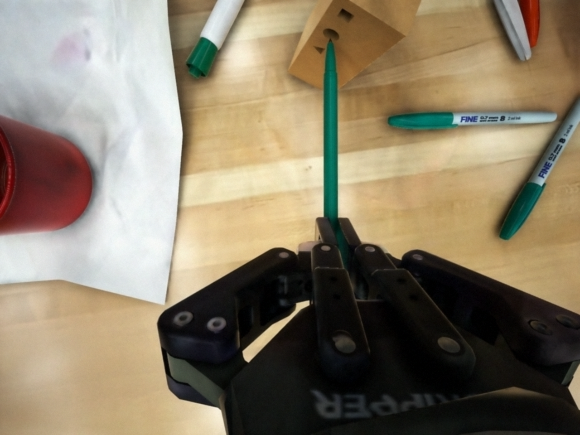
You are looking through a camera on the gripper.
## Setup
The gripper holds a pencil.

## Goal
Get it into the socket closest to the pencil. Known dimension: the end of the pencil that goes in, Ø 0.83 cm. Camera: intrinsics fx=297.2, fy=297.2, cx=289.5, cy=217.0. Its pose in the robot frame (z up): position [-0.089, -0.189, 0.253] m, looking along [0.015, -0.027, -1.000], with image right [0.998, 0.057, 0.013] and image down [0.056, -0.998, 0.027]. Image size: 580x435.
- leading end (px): (330, 38)
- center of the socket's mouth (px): (331, 34)
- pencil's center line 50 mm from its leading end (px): (330, 122)
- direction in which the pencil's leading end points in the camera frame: [0.00, -1.00, 0.03]
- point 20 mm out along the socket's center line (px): (318, 67)
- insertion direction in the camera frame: [0.37, -0.93, -0.02]

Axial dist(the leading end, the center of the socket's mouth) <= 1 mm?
yes
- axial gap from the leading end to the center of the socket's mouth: 0 mm
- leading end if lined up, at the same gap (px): (330, 35)
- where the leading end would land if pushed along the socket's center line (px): (330, 38)

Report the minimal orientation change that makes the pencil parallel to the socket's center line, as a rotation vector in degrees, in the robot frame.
[3, -1, -21]

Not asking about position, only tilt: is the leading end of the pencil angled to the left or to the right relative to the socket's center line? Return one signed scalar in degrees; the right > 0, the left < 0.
-21.0

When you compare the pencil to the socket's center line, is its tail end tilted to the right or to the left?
right

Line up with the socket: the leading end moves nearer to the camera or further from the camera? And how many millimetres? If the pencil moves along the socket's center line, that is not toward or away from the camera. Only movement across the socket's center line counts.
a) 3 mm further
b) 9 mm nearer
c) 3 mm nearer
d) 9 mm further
c

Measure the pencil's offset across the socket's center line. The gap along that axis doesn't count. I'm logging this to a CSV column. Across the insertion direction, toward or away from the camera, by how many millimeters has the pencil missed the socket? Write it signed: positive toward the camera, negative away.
-3

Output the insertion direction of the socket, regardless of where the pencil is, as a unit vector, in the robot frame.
[0.31, 0.95, 0.00]

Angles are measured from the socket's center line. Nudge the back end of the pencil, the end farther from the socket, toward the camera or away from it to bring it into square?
Away from it

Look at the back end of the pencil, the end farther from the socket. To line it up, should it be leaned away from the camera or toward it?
Away

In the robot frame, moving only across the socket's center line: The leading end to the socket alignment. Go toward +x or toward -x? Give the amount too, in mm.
0 mm

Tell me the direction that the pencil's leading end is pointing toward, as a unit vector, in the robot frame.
[-0.05, 1.00, -0.06]
